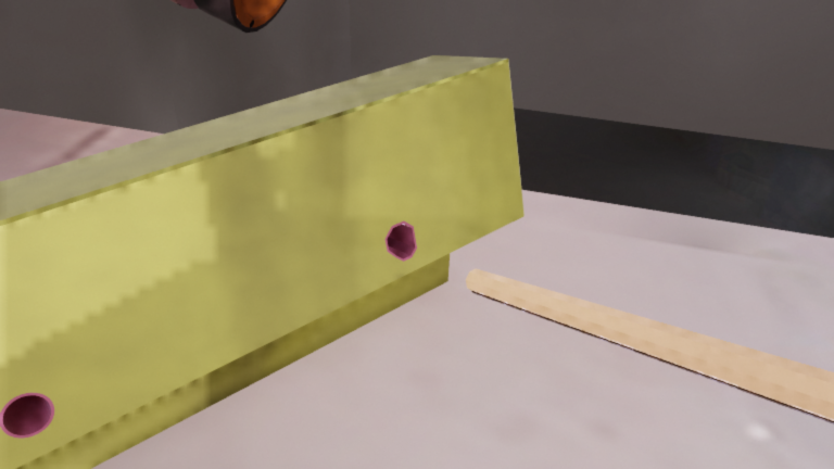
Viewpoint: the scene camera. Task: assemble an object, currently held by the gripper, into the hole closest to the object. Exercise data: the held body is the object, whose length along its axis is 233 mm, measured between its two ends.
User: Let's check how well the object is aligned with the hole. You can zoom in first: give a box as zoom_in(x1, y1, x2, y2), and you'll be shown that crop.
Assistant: zoom_in(290, 130, 570, 410)
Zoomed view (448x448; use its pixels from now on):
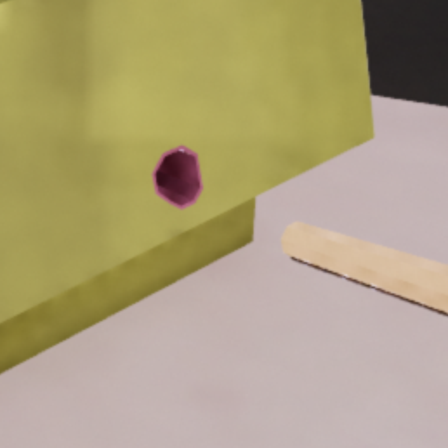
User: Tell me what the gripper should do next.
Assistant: Swing the object's tail end 3° toward the bottom of the picture and 3° away from the viewer, pivoting on its leading end. Shift the object 1.8 mm toward the top of the picture and 4.7 mm toward the viewer. Then push it straight in.
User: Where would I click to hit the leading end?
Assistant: [294, 242]
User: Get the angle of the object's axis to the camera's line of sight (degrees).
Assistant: 43
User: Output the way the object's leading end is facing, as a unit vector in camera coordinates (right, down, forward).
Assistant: [-0.59, -0.16, 0.79]
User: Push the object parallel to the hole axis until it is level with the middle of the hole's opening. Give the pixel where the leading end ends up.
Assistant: [196, 201]
